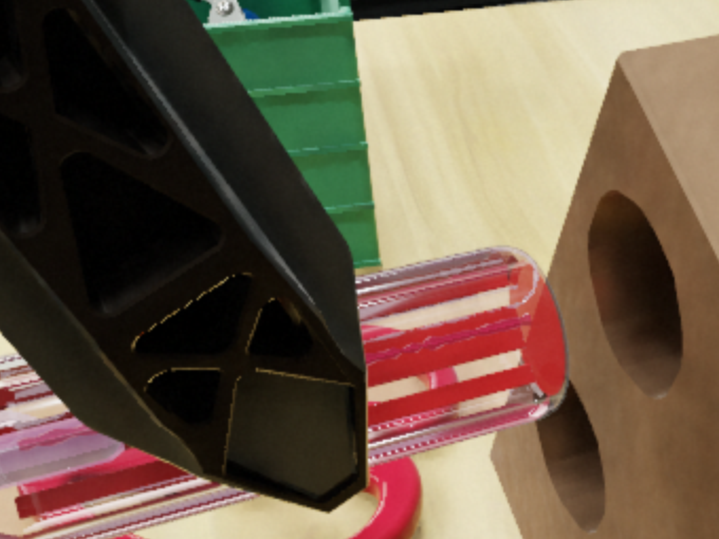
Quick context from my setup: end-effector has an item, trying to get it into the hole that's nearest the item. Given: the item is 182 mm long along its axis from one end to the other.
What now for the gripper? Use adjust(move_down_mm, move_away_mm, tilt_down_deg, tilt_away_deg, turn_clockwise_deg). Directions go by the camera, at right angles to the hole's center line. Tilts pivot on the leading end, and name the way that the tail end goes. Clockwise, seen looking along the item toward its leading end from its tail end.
adjust(-0.9, -1.5, 0, 0, 0)
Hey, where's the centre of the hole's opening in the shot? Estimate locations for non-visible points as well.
(633, 295)
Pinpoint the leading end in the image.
(542, 326)
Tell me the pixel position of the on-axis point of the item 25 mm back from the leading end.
(347, 375)
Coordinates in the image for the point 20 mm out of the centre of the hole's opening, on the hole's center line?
(485, 333)
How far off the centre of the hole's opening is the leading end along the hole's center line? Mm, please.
12.3 mm
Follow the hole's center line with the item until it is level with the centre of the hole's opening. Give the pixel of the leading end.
(630, 303)
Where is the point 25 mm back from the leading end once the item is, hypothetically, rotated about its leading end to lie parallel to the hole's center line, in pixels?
(347, 376)
